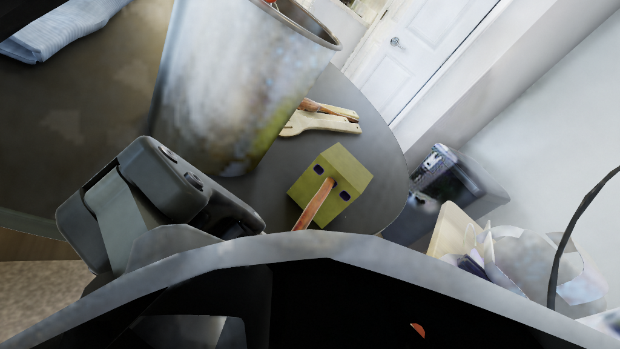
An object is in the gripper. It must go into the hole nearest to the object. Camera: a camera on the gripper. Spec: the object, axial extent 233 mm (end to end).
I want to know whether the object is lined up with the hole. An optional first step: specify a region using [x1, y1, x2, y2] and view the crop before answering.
[290, 130, 390, 230]
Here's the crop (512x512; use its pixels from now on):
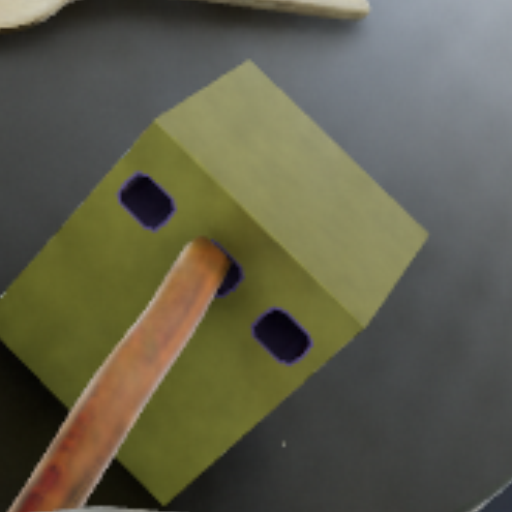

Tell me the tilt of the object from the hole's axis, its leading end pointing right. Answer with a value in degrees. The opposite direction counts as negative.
-7

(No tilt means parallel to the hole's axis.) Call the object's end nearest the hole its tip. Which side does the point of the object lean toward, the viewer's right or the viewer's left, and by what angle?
The viewer's left, 7°

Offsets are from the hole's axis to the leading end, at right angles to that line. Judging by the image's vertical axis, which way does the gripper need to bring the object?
Down

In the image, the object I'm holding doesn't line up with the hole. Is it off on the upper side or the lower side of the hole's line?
upper

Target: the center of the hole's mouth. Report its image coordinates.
(213, 268)

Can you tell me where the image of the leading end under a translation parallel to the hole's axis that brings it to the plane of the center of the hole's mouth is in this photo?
(209, 254)

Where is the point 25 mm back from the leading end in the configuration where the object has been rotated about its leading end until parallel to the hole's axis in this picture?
(160, 299)

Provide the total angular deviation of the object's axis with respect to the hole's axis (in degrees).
7
